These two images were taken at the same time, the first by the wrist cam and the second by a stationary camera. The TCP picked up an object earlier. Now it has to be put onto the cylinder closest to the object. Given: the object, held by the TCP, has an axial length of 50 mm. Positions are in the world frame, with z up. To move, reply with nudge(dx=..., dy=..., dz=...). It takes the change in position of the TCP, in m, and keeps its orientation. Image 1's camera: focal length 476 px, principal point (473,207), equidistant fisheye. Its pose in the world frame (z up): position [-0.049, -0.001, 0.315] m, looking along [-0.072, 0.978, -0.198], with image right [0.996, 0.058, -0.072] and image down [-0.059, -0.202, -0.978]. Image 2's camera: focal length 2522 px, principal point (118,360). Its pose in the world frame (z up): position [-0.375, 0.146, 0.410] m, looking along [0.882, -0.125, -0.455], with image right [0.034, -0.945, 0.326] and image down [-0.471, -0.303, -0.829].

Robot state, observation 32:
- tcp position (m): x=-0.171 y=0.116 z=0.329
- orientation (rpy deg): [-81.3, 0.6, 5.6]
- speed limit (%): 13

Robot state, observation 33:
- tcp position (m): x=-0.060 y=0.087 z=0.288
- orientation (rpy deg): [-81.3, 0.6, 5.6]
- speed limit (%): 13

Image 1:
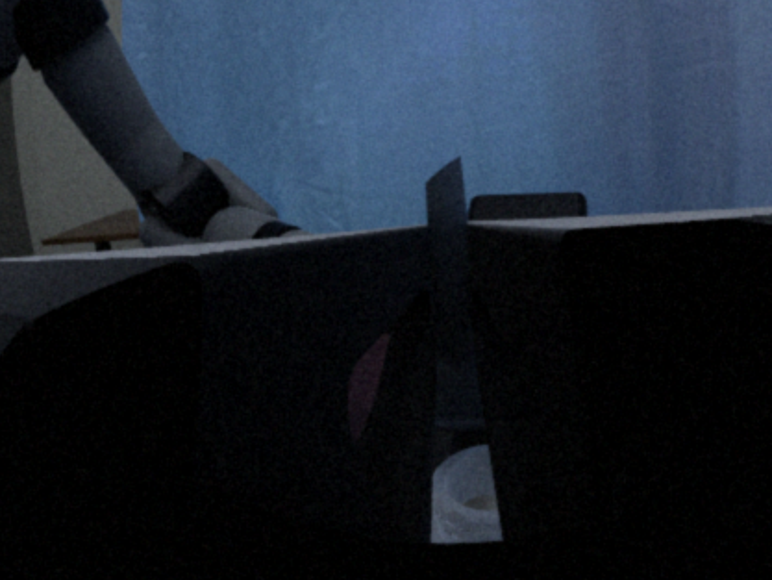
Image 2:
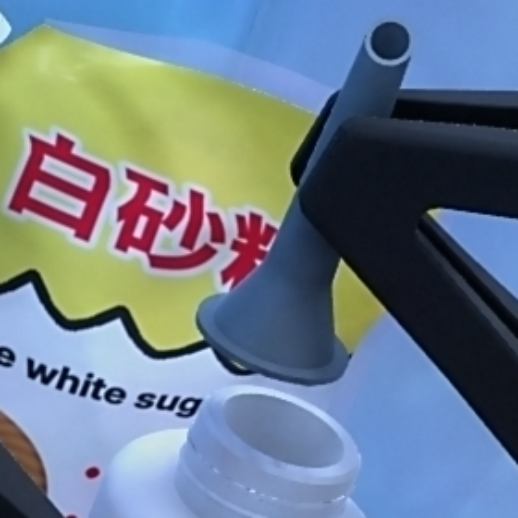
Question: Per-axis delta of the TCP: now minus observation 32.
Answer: x=0.111 y=-0.029 z=-0.041
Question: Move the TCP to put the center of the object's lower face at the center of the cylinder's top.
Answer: nudge(dx=0.005, dy=-0.008, dz=-0.015)
